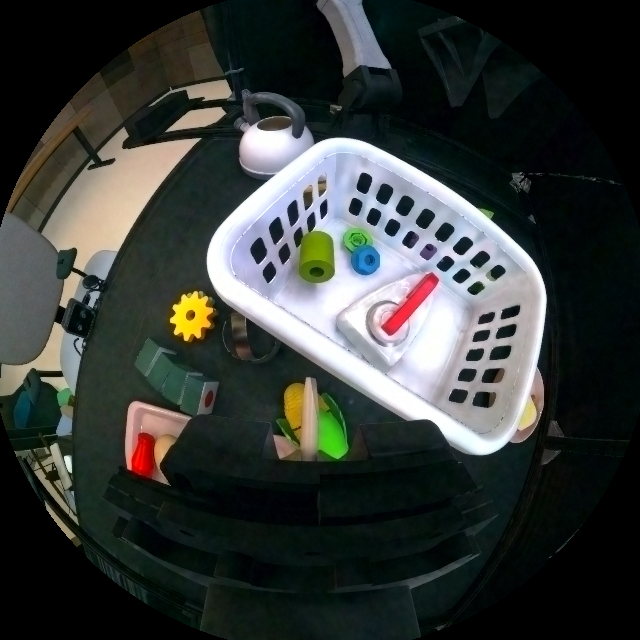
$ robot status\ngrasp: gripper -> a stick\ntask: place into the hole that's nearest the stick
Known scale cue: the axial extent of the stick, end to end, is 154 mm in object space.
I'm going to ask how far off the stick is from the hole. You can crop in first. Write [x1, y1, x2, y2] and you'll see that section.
[170, 210, 450, 490]
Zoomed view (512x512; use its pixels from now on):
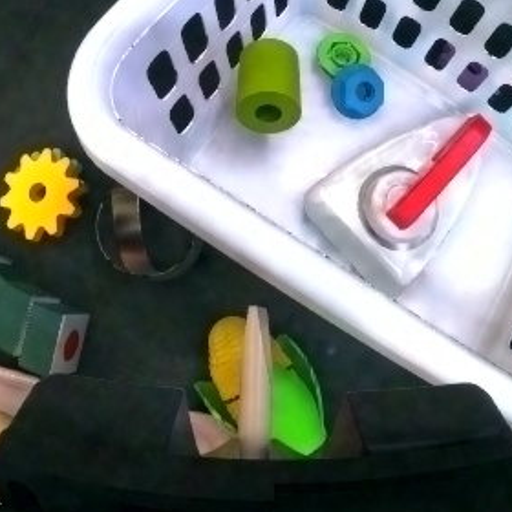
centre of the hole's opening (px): (268, 113)
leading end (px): (258, 306)
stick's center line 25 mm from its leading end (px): (256, 372)
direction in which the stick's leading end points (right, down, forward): [0.02, -0.95, 0.31]
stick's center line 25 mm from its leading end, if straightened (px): (257, 372)
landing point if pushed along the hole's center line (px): (261, 110)

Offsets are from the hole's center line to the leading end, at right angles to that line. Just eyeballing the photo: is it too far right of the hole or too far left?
It's too far left.

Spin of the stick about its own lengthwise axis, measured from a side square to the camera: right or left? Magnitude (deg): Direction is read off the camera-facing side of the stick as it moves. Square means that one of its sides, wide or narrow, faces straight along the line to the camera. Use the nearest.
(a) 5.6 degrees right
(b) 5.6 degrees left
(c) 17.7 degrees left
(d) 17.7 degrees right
c

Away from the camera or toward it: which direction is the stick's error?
Toward the camera.

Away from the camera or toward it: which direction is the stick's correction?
Away from the camera.

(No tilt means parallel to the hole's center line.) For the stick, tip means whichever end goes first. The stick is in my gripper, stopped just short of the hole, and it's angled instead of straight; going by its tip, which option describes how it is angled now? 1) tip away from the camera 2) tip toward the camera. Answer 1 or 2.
2

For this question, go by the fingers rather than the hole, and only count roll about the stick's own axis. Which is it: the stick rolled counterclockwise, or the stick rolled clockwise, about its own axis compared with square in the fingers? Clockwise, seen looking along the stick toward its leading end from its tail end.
counterclockwise
